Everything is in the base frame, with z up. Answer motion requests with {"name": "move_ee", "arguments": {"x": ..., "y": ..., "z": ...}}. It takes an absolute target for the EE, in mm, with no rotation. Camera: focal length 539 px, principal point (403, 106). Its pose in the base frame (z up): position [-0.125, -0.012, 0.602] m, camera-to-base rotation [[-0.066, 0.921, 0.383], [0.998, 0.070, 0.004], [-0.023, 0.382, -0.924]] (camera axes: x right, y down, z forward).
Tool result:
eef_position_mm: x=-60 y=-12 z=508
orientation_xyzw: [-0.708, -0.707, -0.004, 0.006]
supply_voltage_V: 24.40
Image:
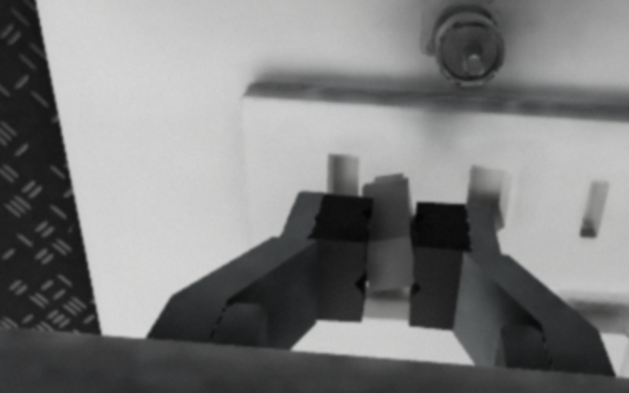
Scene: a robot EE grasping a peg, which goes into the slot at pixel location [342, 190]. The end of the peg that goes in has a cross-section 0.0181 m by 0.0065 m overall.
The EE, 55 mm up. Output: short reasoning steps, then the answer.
Now at x=-60 y=-12 z=508
Move by x=0 y=0 z=55
x: -60 + 0 = -60
y: -12 + 0 = -12
z: 508 + 55 = 563
So: {"name": "move_ee", "arguments": {"x": -60, "y": -12, "z": 563}}
